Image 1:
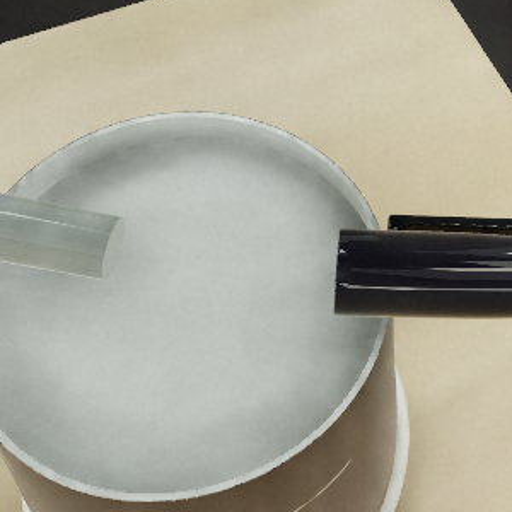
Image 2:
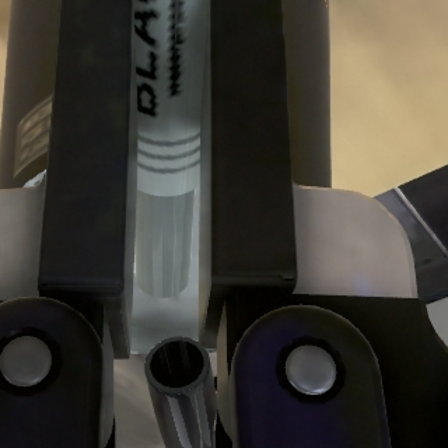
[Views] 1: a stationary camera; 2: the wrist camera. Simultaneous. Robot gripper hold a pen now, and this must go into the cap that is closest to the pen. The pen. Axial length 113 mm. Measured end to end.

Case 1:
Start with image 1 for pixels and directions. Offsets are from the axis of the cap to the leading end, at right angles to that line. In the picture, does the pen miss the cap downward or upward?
It misses upward in the picture.
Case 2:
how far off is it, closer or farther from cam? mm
closer, 2 mm
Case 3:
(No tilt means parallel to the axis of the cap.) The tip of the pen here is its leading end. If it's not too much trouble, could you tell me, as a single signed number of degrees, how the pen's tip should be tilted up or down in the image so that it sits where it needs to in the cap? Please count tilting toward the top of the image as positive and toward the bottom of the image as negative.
+9.1°
